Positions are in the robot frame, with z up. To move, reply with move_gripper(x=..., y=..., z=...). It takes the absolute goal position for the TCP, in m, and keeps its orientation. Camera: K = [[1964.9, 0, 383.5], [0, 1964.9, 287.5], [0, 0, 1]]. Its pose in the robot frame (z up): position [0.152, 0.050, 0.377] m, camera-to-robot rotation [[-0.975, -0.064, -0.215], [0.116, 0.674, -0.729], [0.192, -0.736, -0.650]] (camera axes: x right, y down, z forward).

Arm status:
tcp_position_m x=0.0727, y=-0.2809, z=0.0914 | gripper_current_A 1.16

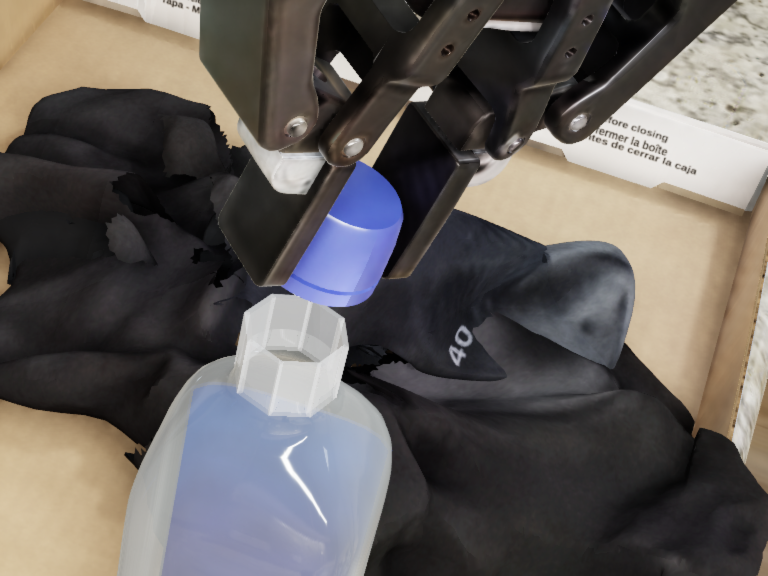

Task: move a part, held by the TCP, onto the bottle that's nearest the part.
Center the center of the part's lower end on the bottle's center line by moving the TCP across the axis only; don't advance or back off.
move_gripper(x=0.0716, y=-0.2844, z=0.0914)

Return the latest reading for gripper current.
1.16 A

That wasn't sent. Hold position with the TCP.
move_gripper(x=0.0727, y=-0.2809, z=0.0914)
